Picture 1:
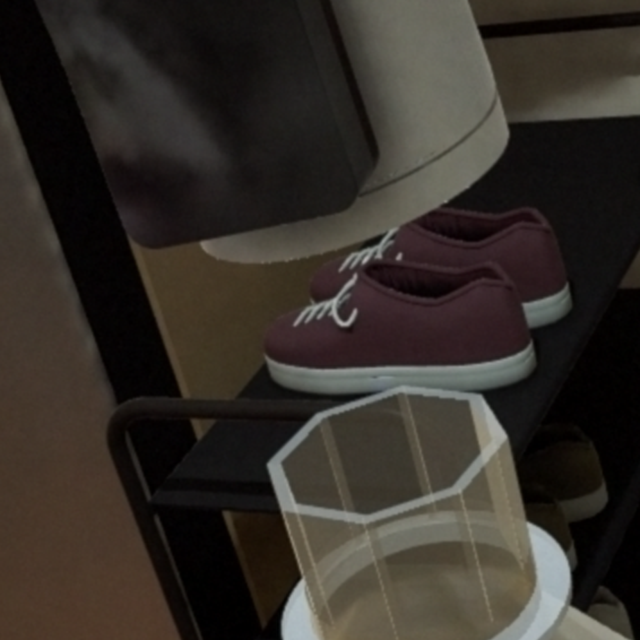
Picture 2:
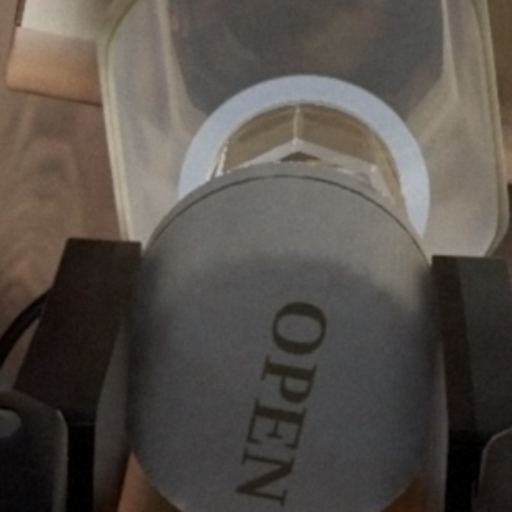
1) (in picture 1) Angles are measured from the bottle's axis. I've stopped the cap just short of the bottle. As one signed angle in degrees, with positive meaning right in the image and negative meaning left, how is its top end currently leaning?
-5°
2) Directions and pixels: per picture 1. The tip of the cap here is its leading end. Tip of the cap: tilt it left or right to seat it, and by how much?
Left by 5°
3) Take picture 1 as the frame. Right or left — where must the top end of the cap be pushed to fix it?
It must be pushed to the right.
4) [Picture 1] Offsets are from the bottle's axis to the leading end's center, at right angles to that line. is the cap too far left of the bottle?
no
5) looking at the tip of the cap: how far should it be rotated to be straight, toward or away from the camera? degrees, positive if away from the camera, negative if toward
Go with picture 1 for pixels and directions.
+2°
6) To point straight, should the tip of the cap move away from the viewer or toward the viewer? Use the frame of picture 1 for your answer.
away
